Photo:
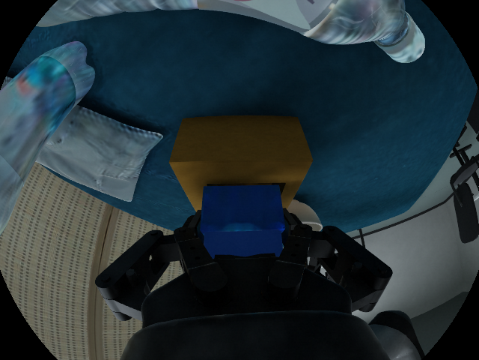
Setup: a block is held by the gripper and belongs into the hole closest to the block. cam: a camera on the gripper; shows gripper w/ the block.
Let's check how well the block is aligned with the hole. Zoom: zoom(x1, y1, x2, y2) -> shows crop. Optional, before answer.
zoom(170, 110, 340, 280)
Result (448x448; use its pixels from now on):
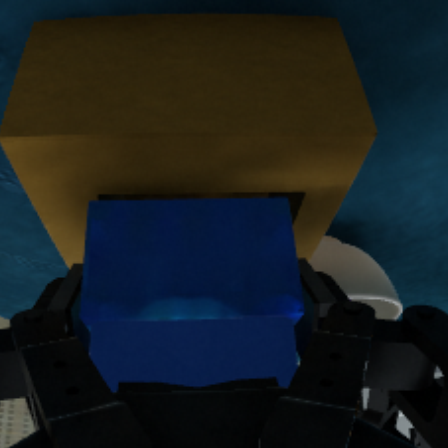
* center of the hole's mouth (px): x=200, y=240
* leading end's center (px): x=188, y=243
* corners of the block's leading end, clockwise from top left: x=87, y=200, x=289, y=197, x=260, y=273, x=114, y=276
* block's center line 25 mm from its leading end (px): x=190, y=309
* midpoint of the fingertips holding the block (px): x=190, y=290
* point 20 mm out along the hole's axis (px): x=201, y=290
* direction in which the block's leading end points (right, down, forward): [-0.02, -0.84, 0.54]
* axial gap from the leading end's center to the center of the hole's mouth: 3 mm
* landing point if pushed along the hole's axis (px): x=188, y=236

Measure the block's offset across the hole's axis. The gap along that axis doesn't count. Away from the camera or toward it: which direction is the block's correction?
Away from the camera.

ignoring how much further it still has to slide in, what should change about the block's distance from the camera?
make it farther

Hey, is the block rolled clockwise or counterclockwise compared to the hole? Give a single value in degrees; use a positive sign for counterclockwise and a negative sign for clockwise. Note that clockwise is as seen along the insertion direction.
-1

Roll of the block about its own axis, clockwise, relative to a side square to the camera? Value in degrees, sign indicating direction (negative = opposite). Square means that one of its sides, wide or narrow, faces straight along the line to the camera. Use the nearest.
+1
